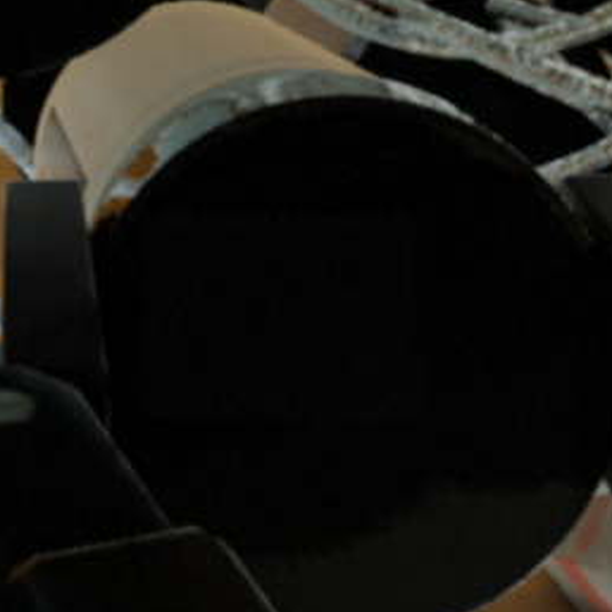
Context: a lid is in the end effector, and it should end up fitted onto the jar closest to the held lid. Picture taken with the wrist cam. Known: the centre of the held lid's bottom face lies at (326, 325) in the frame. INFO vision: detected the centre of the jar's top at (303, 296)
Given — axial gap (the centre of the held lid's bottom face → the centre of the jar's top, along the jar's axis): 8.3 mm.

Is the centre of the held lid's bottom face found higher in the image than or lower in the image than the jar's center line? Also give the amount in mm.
0 mm
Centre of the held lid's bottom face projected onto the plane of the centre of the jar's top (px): (307, 300)
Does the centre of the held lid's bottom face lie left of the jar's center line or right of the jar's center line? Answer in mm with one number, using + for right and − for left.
0
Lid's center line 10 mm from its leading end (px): (344, 360)
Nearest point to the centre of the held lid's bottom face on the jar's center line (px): (322, 321)
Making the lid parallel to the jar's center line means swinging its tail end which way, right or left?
Right
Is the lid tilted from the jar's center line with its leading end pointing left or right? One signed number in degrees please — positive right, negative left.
3
